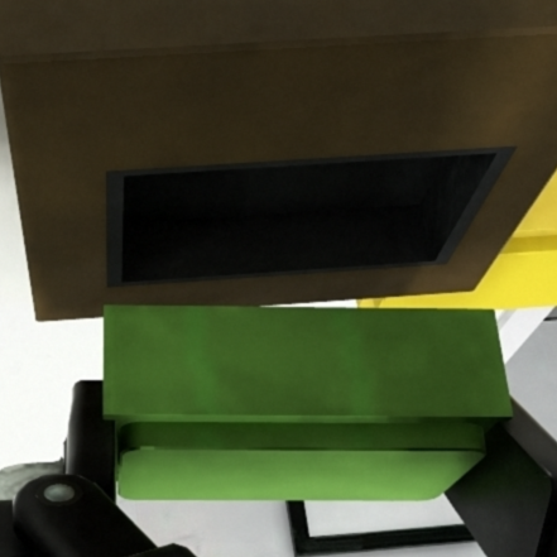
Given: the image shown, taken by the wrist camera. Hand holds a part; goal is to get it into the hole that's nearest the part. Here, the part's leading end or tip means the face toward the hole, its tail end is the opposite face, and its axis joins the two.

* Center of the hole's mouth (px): [294, 222]
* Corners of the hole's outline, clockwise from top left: [123, 176], [497, 152], [434, 261], [121, 282]
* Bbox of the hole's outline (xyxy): [121, 152, 497, 282]
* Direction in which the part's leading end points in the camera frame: [-0.01, -0.93, 0.37]
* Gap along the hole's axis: 25.3 mm
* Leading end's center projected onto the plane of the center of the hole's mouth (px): [261, 234]
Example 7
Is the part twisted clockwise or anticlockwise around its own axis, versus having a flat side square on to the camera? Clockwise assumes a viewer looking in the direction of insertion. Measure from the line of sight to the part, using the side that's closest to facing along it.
Clockwise
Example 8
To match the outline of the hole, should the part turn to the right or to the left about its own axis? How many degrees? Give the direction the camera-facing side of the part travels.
1 degree left
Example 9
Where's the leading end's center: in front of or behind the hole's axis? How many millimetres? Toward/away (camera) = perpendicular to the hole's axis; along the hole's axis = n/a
1.2 mm behind
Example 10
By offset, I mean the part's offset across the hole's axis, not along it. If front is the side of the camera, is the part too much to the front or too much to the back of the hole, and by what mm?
Too much to the back, 1.2 mm.
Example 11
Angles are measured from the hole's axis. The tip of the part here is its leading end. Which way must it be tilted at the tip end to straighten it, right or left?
left
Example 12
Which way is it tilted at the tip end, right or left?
right
